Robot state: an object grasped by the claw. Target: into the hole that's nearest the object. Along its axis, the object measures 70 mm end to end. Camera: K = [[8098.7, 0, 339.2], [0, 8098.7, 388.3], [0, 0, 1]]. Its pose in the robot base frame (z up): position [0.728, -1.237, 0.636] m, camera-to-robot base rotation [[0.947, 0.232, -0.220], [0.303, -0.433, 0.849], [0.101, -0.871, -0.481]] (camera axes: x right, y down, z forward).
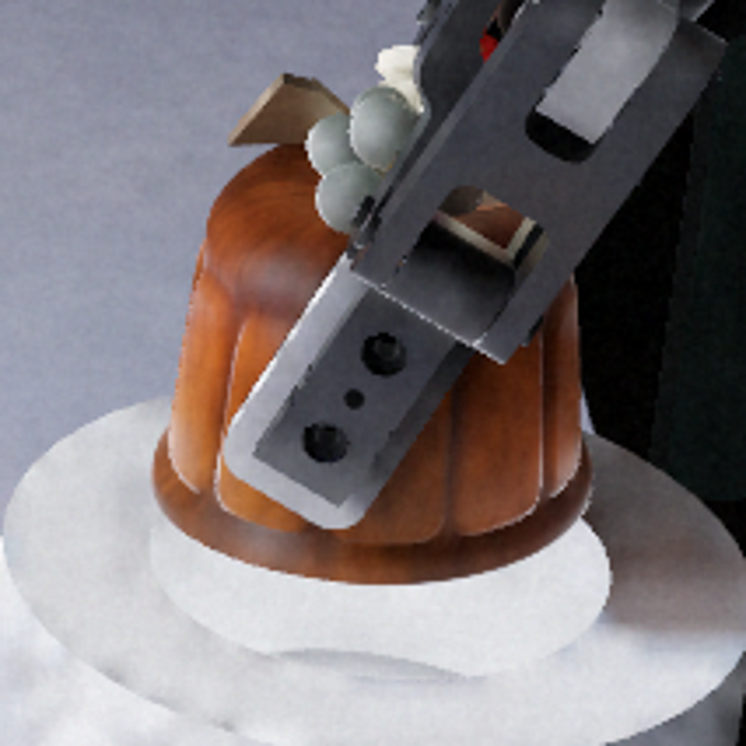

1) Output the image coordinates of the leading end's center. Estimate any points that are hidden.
(371, 487)
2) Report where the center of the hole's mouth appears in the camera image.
(380, 559)
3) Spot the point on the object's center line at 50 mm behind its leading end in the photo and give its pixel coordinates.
(386, 173)
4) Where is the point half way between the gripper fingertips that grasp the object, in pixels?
(324, 378)
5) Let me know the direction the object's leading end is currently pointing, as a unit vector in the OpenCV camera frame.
[-0.04, 0.89, 0.46]
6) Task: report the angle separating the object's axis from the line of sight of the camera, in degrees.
62 degrees
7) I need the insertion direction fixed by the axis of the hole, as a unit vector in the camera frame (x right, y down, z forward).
[-0.10, 0.87, 0.48]
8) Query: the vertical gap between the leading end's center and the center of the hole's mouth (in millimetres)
3 mm
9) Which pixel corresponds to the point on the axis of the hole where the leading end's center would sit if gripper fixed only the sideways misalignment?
(382, 542)
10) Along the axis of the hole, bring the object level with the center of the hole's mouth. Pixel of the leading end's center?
(369, 505)
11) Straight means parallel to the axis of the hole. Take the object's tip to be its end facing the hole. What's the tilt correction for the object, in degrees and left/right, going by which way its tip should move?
4° left
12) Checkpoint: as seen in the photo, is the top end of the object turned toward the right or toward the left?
left
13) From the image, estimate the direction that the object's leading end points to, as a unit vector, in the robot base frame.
[0.07, -0.01, -1.00]
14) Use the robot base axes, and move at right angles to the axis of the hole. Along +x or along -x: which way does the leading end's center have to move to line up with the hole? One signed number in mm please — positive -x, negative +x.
-6
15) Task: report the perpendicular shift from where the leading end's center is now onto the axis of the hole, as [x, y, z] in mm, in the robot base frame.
[6.1, -14.2, 0.0]
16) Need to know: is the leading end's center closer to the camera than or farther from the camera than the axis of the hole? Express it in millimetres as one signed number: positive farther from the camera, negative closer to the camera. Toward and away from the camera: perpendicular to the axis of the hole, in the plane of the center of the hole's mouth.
15
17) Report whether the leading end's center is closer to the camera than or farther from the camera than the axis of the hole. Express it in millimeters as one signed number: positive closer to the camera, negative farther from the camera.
-15
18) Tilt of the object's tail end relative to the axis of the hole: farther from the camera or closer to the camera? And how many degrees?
farther, 1 degree
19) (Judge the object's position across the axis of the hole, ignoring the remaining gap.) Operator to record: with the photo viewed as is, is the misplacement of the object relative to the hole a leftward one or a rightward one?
Leftward
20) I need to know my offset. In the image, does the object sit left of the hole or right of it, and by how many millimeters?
Left of it, 2 mm
